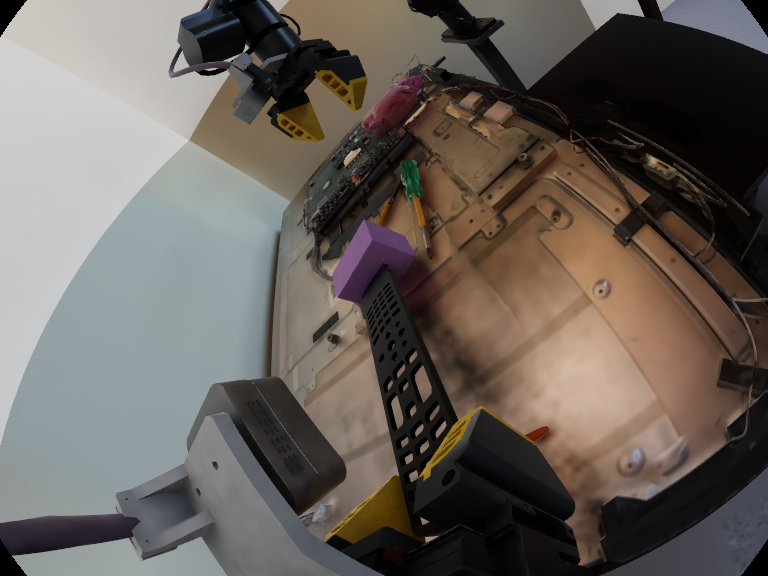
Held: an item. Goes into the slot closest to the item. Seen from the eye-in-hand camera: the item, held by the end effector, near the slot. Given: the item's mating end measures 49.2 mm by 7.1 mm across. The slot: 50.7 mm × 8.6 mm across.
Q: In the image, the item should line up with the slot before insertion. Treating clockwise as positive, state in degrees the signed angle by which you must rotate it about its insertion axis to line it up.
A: -5°
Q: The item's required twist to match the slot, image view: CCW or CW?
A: CCW
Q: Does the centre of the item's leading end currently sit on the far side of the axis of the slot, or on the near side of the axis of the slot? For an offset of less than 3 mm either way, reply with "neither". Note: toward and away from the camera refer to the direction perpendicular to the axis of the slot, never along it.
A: neither
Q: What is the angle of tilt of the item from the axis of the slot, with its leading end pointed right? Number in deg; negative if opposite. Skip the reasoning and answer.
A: +1
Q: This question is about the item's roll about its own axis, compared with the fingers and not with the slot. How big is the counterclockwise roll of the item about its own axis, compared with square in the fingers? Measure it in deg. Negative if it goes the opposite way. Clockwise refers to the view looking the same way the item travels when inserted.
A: +4
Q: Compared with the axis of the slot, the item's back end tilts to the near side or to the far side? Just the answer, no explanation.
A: Near side
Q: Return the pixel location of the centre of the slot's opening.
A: [374, 281]
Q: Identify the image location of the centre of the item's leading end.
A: [375, 283]
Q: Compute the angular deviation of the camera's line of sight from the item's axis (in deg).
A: 27°
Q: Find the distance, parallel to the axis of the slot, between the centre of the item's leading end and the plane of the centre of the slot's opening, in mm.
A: 2.3 mm
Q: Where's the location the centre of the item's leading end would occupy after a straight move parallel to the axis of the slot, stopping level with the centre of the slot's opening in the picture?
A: [374, 282]
